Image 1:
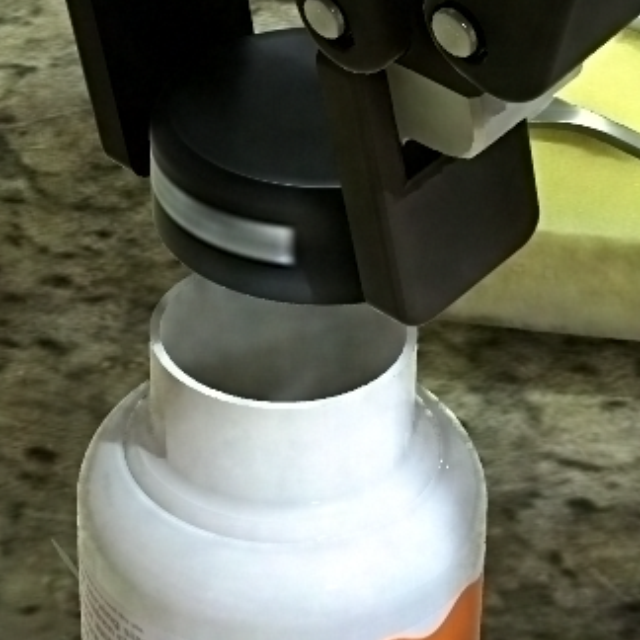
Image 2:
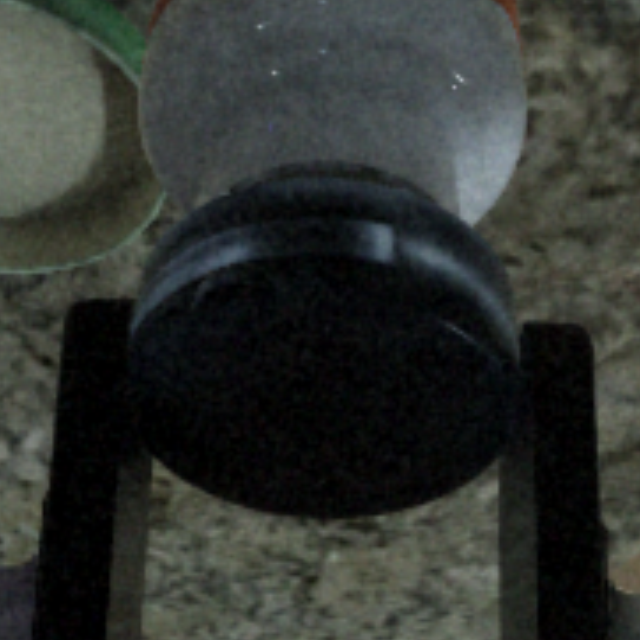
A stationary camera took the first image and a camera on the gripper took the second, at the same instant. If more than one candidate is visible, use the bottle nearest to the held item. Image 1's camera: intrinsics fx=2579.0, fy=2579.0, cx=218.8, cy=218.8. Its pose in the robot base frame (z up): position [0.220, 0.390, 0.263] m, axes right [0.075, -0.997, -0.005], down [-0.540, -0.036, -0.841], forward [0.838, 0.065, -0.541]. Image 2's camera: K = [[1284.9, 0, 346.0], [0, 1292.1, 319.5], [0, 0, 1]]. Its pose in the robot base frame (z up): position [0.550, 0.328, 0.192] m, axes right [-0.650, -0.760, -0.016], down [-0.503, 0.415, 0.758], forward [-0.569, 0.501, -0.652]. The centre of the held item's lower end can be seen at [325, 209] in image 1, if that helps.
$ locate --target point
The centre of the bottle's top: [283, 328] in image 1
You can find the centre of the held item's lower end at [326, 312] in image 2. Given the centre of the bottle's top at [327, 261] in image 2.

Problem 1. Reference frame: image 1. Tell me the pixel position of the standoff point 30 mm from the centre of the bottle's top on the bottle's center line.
[285, 108]
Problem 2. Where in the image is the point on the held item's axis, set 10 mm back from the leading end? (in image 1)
[325, 136]
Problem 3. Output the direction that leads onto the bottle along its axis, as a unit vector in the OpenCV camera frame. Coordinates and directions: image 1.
[0.00, 0.84, 0.54]
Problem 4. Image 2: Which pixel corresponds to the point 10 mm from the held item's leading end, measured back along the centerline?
[322, 387]
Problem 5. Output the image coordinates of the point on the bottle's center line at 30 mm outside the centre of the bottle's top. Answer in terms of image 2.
[320, 475]
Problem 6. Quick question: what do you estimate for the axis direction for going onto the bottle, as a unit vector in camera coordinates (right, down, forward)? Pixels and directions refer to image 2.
[0.02, -0.76, 0.65]
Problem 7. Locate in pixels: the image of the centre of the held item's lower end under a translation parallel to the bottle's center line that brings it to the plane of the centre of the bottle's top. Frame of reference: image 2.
[329, 221]
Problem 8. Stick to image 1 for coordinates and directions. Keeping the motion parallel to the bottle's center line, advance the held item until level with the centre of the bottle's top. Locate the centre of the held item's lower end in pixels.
[323, 306]
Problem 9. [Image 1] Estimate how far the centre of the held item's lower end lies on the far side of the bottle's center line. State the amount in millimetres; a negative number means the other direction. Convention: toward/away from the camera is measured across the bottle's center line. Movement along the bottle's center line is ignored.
5
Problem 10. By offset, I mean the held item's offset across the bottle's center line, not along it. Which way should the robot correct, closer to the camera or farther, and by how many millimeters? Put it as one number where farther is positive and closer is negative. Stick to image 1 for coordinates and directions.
-5 mm
